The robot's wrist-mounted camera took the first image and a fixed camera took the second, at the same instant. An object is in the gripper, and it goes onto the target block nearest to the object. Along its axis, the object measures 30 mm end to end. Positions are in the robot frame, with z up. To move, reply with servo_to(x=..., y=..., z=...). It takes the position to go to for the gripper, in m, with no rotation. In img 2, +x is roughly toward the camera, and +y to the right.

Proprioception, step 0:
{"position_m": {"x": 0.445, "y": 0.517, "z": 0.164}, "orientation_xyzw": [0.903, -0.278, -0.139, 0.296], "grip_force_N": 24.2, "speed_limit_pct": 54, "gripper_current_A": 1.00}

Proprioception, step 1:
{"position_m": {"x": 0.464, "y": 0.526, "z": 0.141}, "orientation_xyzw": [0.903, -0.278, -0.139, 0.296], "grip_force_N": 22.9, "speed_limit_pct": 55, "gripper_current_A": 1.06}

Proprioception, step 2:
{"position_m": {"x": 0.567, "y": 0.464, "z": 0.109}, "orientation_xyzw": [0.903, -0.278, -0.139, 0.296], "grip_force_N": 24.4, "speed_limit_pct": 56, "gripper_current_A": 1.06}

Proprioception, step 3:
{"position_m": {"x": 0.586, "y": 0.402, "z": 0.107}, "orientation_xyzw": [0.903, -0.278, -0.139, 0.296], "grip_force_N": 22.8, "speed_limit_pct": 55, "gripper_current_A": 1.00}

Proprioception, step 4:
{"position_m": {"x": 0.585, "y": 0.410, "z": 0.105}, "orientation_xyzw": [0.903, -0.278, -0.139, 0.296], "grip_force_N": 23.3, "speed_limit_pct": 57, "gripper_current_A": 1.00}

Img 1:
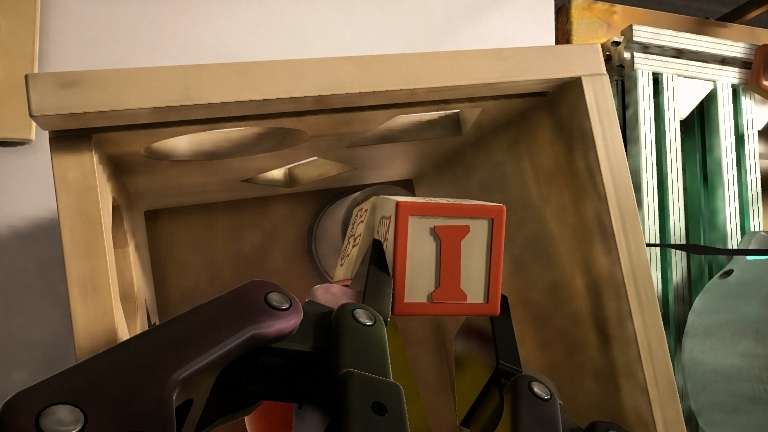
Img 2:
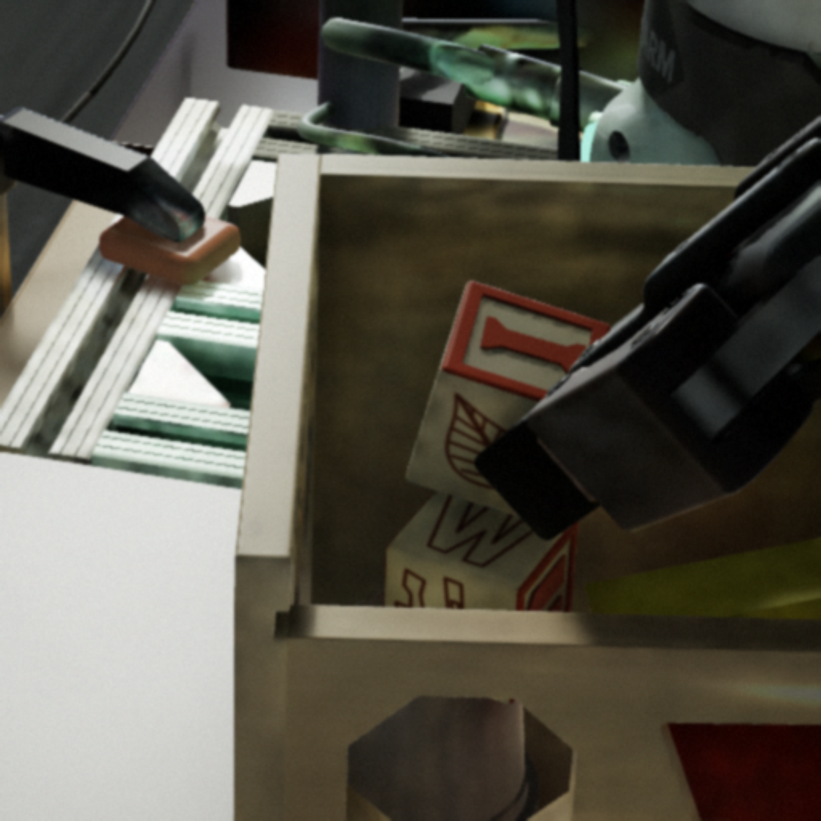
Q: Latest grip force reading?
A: 23.3 N
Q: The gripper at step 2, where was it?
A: {"x": 0.567, "y": 0.464, "z": 0.109}
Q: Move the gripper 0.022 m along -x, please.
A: servo_to(x=0.563, y=0.410, z=0.105)
